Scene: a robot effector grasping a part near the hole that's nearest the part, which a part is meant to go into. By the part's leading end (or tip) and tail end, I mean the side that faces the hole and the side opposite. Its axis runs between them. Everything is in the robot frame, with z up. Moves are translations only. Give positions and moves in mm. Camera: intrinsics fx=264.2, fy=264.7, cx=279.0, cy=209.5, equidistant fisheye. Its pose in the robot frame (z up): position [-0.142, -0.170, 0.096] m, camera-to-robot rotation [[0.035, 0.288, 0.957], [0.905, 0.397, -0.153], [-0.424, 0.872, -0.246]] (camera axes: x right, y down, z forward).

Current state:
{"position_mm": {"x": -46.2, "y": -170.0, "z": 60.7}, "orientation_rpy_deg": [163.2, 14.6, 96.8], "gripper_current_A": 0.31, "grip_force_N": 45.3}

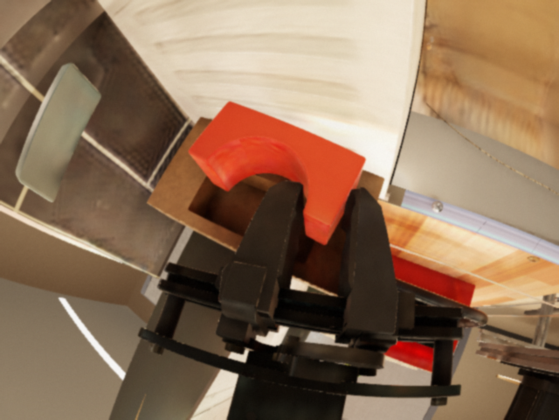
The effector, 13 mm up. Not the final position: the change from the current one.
{"x": 0.0, "y": 0.0, "z": 13.0}

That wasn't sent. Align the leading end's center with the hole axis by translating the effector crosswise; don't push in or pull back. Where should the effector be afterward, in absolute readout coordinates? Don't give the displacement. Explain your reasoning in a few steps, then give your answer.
Now at {"x": -46.2, "y": -170.0, "z": 60.7}
Move by {"x": 0.7, "y": -7.1, "z": 13.1}
x: -46.2 + 0.7 = -45.5
y: -170.0 - 7.1 = -177.1
z: 60.7 + 13.1 = 73.8
Final answer: {"x": -45.5, "y": -177.1, "z": 73.8}
